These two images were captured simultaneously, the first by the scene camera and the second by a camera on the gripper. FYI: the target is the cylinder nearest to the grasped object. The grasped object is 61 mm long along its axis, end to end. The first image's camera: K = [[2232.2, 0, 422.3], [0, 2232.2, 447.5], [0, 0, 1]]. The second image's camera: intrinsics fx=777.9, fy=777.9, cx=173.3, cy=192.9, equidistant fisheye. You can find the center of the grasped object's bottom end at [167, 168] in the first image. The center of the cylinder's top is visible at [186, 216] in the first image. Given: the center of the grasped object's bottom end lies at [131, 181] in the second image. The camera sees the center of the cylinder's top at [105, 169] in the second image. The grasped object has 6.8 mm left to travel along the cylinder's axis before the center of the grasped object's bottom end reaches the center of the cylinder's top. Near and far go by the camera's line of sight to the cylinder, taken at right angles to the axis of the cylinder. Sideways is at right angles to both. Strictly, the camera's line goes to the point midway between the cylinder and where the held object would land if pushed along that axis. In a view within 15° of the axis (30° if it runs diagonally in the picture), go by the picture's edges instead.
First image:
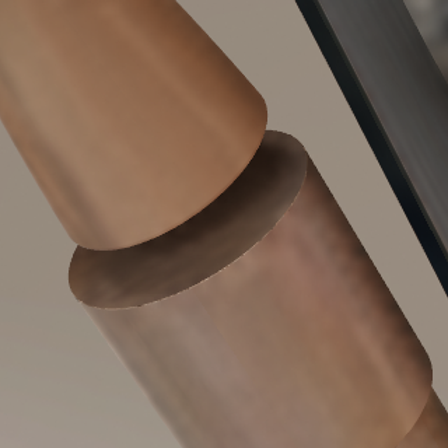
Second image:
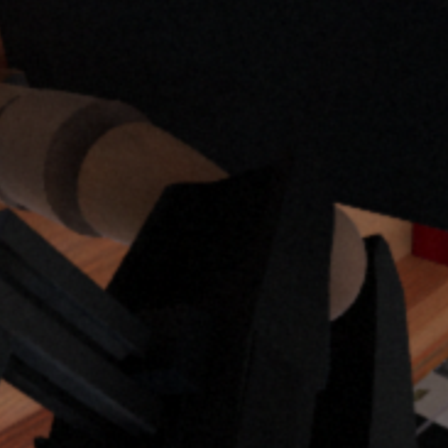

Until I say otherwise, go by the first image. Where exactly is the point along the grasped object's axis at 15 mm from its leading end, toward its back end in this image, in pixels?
[84, 56]

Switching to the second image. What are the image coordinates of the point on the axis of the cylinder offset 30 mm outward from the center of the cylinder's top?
[190, 198]

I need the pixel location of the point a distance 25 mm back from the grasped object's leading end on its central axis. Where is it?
[201, 215]

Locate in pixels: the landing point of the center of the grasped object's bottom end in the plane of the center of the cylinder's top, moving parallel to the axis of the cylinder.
[114, 176]

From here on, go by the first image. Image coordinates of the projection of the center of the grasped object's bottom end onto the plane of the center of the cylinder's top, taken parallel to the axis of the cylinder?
[199, 218]

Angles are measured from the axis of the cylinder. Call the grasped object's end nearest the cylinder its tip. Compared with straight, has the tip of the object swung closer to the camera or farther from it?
farther

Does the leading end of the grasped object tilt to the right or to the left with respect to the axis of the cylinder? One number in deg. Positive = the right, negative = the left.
3

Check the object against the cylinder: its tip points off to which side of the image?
Right

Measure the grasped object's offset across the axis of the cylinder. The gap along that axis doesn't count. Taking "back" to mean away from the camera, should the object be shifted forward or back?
back

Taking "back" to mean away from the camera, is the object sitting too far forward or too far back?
too far forward

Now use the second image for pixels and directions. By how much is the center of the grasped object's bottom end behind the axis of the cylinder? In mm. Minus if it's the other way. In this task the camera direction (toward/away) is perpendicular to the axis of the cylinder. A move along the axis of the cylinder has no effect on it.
2.4

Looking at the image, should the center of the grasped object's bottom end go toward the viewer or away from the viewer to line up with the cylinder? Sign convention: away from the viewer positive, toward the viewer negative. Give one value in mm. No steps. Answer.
-2.4

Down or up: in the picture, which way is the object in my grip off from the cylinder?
down
